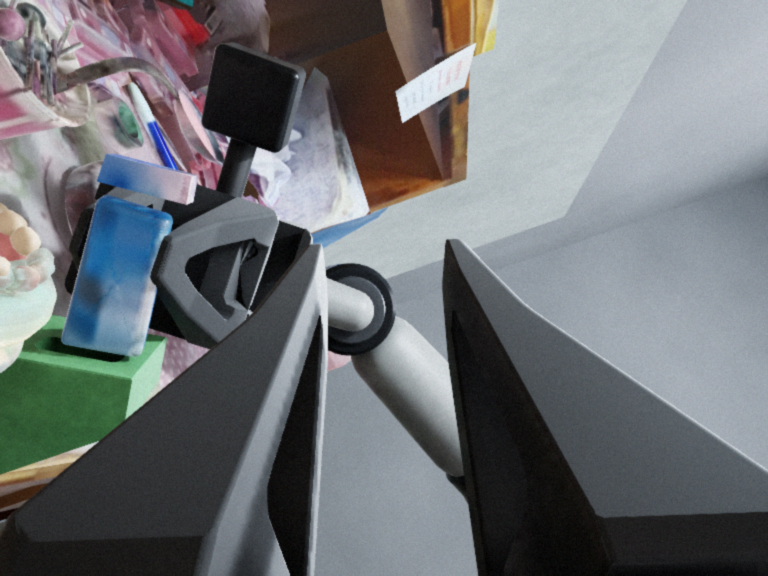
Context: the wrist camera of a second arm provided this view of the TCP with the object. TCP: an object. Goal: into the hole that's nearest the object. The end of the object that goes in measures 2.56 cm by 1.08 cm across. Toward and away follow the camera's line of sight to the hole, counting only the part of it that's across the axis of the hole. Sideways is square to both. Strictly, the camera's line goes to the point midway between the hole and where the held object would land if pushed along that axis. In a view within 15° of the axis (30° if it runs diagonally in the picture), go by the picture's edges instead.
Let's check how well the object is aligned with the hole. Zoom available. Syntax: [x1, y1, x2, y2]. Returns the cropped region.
[0, 140, 310, 450]
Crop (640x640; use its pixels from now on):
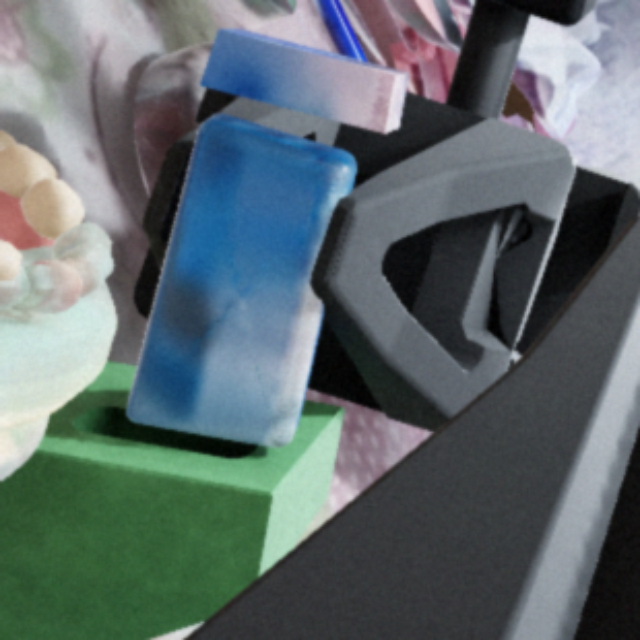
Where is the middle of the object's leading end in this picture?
(211, 431)
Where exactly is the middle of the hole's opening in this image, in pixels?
(169, 432)
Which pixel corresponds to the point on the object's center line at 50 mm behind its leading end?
(267, 138)
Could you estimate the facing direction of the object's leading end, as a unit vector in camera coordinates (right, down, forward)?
[-0.27, 0.94, 0.19]
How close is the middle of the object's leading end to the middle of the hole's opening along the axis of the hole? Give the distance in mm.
2.0 mm
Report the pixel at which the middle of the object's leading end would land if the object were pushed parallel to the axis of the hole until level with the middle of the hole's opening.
(209, 442)
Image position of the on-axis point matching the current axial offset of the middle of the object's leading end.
(171, 420)
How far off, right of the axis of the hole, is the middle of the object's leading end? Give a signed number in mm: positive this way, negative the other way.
6.2
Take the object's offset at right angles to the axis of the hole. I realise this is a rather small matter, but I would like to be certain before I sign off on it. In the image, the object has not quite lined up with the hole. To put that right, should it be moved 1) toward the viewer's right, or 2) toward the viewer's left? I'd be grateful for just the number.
2
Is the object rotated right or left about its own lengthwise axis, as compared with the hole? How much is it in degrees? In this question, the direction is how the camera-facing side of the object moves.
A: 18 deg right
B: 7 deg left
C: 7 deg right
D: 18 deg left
C
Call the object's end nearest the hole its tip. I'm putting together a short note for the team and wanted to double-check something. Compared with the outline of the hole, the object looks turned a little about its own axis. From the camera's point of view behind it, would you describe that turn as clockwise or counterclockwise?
Counterclockwise
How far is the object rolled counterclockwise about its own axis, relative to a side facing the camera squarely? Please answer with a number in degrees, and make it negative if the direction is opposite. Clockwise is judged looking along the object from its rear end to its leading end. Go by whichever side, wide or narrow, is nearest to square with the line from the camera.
-8
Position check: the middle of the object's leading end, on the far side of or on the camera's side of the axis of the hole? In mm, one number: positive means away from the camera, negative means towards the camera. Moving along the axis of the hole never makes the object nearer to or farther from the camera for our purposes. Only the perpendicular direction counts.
-3.2
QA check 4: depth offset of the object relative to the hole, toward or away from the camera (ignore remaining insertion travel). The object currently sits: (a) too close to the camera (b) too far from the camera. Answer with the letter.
a
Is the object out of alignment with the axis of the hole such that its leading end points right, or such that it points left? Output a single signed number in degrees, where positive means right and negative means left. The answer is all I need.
-1
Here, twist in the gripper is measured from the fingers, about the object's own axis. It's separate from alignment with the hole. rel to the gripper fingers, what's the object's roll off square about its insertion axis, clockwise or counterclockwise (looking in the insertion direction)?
counterclockwise
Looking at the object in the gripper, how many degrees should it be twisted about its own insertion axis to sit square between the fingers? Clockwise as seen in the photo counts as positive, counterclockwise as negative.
13°
